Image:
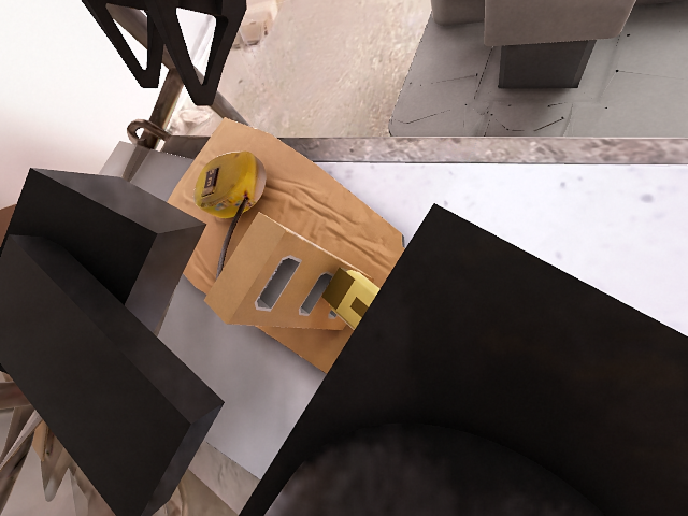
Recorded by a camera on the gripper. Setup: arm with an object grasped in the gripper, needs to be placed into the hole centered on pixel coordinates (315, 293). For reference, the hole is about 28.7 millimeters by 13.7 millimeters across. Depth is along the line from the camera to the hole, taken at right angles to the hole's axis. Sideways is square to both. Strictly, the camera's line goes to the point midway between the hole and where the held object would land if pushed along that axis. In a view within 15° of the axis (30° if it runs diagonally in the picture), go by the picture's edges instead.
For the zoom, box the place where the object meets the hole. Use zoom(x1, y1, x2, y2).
zoom(280, 210, 420, 350)
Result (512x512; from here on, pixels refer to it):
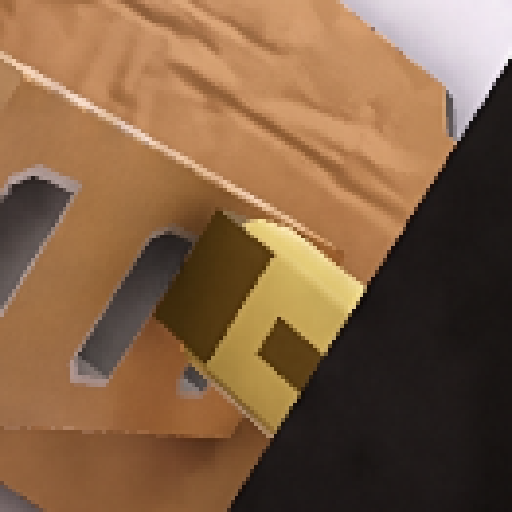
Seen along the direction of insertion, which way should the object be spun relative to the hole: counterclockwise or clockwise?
It should be spun clockwise.
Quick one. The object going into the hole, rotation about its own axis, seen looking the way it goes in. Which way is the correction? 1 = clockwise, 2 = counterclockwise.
1
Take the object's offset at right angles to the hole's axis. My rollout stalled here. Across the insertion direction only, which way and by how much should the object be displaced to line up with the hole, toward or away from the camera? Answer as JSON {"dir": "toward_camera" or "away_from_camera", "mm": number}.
{"dir": "toward_camera", "mm": 6.0}
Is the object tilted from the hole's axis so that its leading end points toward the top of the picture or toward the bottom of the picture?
up
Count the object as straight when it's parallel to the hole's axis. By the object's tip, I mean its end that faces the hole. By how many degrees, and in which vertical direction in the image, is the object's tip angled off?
5° up
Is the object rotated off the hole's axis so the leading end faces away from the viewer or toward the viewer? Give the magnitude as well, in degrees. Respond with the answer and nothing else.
away, 8 deg
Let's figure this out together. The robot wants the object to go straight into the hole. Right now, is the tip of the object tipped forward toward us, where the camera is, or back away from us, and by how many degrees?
Back away from us, 8 degrees.
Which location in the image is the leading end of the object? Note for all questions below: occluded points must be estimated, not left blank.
[207, 267]
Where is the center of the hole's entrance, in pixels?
[132, 305]
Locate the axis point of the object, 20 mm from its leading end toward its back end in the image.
[282, 333]
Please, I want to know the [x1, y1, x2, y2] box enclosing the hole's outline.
[76, 233, 189, 379]
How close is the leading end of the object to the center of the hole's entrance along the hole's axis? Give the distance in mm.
4.3 mm
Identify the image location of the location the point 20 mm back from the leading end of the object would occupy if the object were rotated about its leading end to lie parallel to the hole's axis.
[294, 329]
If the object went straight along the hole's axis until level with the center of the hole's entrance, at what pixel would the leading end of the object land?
[189, 255]
